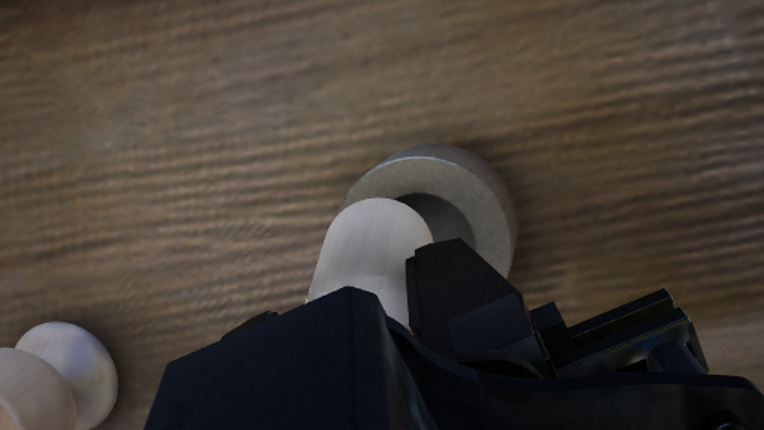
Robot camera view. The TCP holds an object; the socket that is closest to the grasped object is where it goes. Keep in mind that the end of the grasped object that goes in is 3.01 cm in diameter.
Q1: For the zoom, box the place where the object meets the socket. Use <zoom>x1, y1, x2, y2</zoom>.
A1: <zoom>230, 90, 520, 380</zoom>
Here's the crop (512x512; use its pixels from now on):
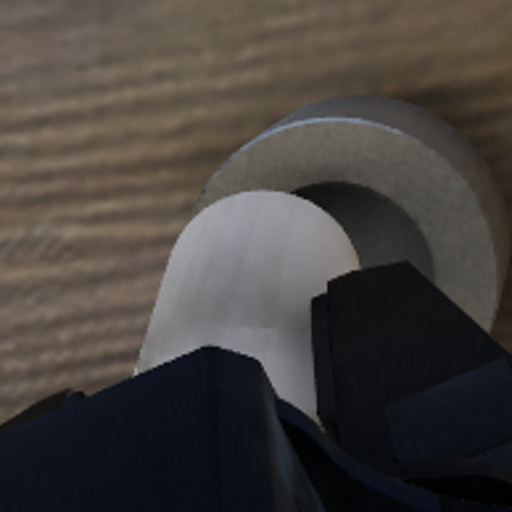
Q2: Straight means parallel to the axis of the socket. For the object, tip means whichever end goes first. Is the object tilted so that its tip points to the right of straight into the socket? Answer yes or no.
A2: no
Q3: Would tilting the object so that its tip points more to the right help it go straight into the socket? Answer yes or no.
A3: yes
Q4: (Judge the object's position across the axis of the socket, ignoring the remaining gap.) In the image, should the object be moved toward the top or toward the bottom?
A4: Bottom
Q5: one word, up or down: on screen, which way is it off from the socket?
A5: up
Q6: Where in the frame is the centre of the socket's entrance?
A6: [337, 277]
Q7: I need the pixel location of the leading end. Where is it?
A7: [263, 285]
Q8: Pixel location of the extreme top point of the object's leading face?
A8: [263, 190]
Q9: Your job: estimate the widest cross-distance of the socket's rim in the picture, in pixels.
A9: 196 px
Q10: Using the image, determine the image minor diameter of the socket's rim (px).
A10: 186 px
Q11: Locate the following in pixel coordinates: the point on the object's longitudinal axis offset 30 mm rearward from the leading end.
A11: [260, 346]
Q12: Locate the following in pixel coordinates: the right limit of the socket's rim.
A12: [435, 282]
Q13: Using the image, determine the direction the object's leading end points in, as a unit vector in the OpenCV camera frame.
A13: [0.01, -0.23, 0.97]
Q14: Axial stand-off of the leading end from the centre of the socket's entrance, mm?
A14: 17 mm
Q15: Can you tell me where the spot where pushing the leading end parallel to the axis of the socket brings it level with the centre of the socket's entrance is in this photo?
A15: [285, 260]
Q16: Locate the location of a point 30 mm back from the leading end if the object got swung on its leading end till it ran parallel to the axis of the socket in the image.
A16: [216, 340]
